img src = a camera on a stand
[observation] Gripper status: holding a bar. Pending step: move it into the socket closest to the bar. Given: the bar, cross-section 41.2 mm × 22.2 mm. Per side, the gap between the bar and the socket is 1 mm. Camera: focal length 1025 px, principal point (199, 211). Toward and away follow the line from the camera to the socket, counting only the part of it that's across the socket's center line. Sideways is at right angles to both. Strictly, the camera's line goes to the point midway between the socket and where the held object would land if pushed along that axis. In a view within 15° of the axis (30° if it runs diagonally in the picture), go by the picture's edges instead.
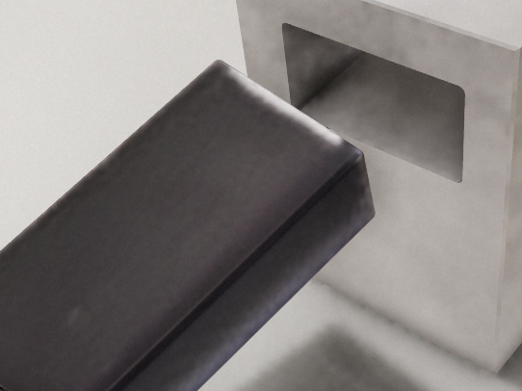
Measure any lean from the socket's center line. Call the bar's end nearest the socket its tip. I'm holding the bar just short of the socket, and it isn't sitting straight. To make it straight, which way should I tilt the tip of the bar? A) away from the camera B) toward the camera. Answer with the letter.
A
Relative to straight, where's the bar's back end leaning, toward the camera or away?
It's leaning away from the camera.
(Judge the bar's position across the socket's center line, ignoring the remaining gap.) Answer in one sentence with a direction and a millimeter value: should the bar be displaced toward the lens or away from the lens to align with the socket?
It should be displaced 9.2 mm toward the lens.
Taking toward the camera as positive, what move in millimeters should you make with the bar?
9.2 mm
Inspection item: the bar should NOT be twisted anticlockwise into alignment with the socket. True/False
False
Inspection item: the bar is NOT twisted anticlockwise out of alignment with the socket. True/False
True
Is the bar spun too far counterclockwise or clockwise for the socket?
Clockwise
